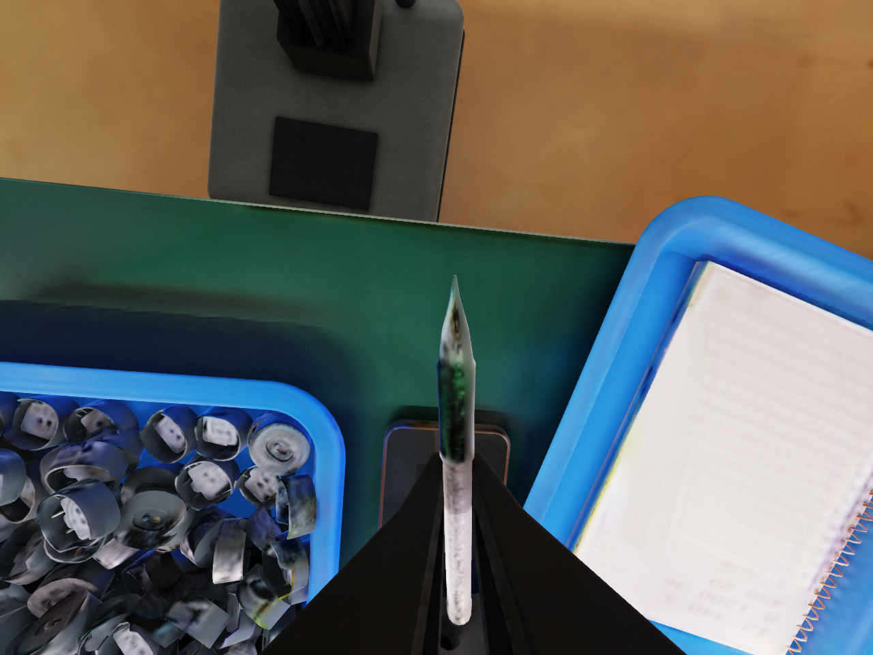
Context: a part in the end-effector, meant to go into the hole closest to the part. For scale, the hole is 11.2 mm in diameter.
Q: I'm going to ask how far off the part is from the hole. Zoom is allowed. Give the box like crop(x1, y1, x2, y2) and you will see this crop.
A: crop(380, 535, 500, 655)
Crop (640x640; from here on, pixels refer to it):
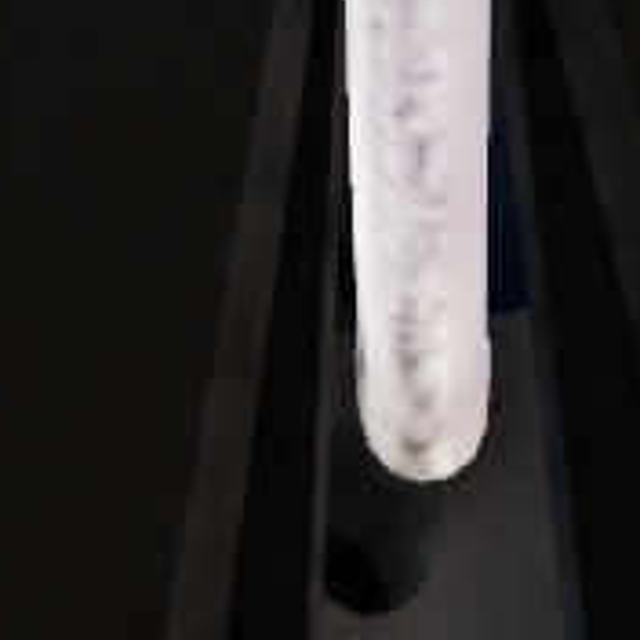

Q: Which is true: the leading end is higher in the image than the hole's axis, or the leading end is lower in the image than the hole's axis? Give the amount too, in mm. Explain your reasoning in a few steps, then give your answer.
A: Leading end at (423, 417), hole at (368, 513)
Gap along the axis ≈ 9.2 mm
Pushed straight in, it lands at (406, 452)
Its miss has a component of 61.5 px toward the top of the picture
Scale that way ≈ 17.41 px/mm
Offset = 61.5 / 17.41 = 3.5 mm
Answer: Higher, 3.5 mm

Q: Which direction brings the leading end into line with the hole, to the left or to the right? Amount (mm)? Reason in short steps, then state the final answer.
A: Leading end at (423, 417), hole at (368, 513)
Gap along the axis ≈ 9.2 mm
Pushed straight in, it lands at (406, 452)
Its miss has a component of 40.2 px to the right
Scale that way ≈ 13.65 px/mm
Offset = 40.2 / 13.65 = 2.9 mm
Answer: Left, 2.9 mm

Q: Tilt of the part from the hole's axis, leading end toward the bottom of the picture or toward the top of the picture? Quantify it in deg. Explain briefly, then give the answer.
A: Leading end at (423, 417)
30 mm back along its center line: (421, 158)
If it were straight, that would be at (487, 276)
The difference has a component of 120.9 px toward the top of the picture
At about 18.62 px/mm, that's 120.9 / 18.62 = 6.5 mm
Its rear end leans asin(6.5 / 30) = 13° that way, so its leading end points toward the bottom of the picture
Answer: Down, 13°
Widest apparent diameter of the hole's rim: 197 px
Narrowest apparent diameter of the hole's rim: 152 px
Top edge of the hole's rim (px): (366, 416)
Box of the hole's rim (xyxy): [291, 418, 444, 614]
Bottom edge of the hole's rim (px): (370, 615)
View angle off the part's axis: 26°
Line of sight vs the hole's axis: 13°
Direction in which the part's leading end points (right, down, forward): [0.03, 0.90, 0.44]
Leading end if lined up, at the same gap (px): (383, 479)
